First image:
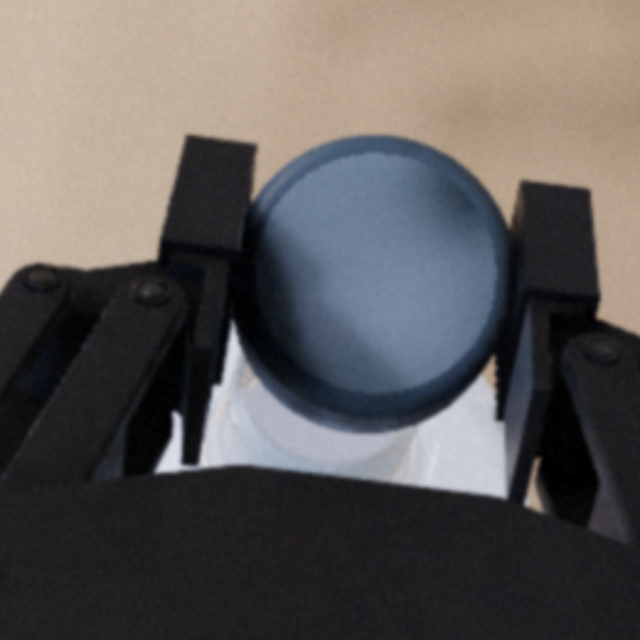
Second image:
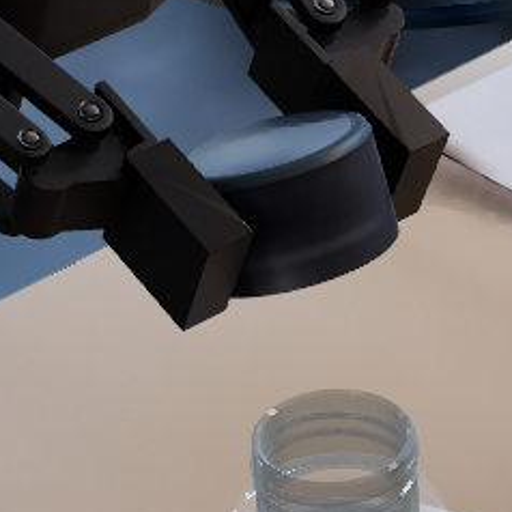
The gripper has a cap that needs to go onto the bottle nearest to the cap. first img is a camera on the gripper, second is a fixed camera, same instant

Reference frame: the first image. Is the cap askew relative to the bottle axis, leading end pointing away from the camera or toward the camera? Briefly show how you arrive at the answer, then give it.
Leading end at [367, 296]
10 mm back along its center line: [372, 282]
If it were straight, that would be at [378, 255]
The difference has a component of 25.8 px toward the camera
At about 8.14 px/mm, that's 25.8 / 8.14 = 3.2 mm
Its rear end leans asin(3.2 / 10) = 19° that way, so its leading end points away from the camera
So: away
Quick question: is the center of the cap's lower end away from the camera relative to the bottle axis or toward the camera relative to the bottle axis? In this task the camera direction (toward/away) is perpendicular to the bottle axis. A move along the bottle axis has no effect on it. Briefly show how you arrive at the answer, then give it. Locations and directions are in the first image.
The first image: leading end at [367, 296], bottle at [330, 379]
The second image: leading end at [296, 258], bottle at [332, 434]
Let g be the gap along the axis, d the offset away from the first image's camera, and s the offset to the right in the first image
s ≈ 2.0 mm
In the first image it looks 9.9 mm out along the axis: 0.42 g + 0.91 d - 0.01 s = 9.9
In the second image it looks 25.7 mm out along the axis: 0.8 g - 0.5 d - 0.32 s = 25.7
Solving: g = 30.8 mm, d = -3.3 mm
So: toward
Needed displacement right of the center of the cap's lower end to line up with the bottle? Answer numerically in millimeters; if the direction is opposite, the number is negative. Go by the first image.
-2.0
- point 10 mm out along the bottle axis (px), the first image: [338, 345]
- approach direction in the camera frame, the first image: [-0.15, 0.56, 0.81]
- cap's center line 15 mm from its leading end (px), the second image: [270, 161]
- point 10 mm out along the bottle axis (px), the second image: [329, 380]
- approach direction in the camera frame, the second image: [0.10, 0.83, 0.55]
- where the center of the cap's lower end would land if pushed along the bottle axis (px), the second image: [309, 429]
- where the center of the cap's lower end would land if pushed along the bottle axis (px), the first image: [339, 406]
